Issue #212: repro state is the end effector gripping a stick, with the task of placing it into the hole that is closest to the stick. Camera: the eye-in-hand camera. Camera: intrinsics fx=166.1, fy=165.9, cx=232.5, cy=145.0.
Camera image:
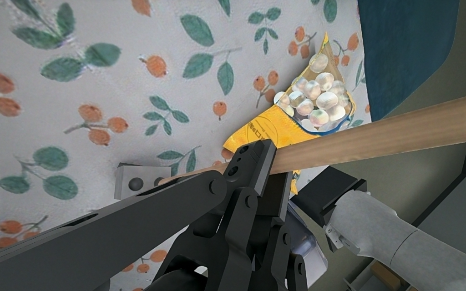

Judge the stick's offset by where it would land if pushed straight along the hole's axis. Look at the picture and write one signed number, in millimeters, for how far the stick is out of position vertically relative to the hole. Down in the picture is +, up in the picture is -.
+2.5 mm
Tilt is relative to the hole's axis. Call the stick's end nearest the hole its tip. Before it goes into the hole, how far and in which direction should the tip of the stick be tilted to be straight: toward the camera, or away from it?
2° away from the camera
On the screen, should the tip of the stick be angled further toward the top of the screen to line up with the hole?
Yes
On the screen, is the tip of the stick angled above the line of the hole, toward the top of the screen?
No
